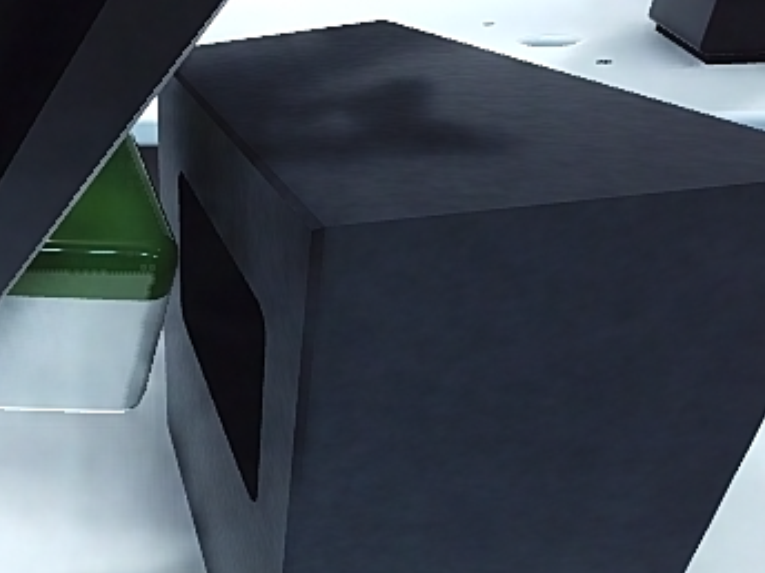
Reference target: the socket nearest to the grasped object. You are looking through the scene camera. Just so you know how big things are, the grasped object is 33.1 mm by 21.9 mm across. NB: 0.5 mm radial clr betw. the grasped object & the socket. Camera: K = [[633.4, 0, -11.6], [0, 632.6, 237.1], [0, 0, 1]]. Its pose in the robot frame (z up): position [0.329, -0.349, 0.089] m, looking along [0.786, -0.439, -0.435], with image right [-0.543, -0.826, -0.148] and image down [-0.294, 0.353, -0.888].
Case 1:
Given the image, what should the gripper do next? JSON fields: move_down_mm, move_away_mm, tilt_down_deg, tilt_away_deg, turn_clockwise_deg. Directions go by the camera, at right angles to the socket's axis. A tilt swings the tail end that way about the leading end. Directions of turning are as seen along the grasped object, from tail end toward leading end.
{"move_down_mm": 8.5, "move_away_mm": -1.1, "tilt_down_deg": 8, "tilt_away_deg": 8, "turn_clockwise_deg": -8}

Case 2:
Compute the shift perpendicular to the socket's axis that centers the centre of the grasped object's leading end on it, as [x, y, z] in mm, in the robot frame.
[-4.3, 3.2, -6.7]

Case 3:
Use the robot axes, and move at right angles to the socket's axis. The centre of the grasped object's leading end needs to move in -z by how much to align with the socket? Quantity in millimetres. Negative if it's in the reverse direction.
+6.7

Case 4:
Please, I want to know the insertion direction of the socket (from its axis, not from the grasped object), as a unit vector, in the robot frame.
[-0.60, -0.80, 0.00]

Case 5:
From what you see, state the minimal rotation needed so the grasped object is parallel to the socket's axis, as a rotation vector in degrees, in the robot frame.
[-9, 6, -3]
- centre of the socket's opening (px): [211, 315]
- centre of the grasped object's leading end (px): [136, 246]
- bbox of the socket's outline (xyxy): [178, 165, 267, 516]
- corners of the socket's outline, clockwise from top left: [178, 165], [267, 316], [256, 516], [181, 314]
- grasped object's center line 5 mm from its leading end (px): [93, 245]
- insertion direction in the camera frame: [0.99, -0.11, -0.12]
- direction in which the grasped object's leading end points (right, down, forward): [1.00, 0.04, 0.01]
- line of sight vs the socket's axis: 78°
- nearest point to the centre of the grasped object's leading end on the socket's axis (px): [146, 321]
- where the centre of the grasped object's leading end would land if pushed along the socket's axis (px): [200, 240]
